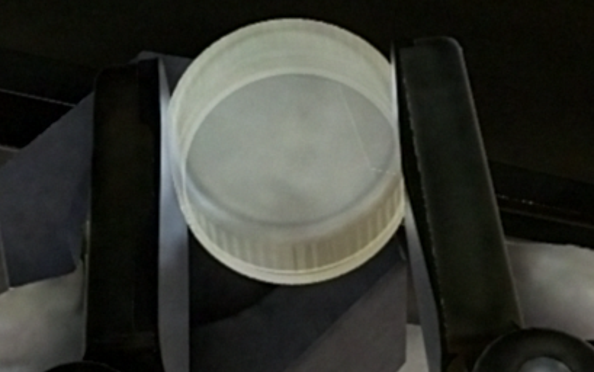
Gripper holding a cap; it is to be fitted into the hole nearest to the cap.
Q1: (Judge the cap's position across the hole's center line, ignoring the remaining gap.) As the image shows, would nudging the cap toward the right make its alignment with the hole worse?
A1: Yes
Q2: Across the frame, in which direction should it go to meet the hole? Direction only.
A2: left
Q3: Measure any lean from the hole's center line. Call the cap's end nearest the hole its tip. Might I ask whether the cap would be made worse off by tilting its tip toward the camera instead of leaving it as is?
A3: No
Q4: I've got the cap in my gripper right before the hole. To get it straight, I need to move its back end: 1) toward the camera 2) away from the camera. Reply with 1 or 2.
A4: 2
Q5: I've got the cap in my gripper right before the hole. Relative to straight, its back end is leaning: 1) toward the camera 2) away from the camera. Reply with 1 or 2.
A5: 1
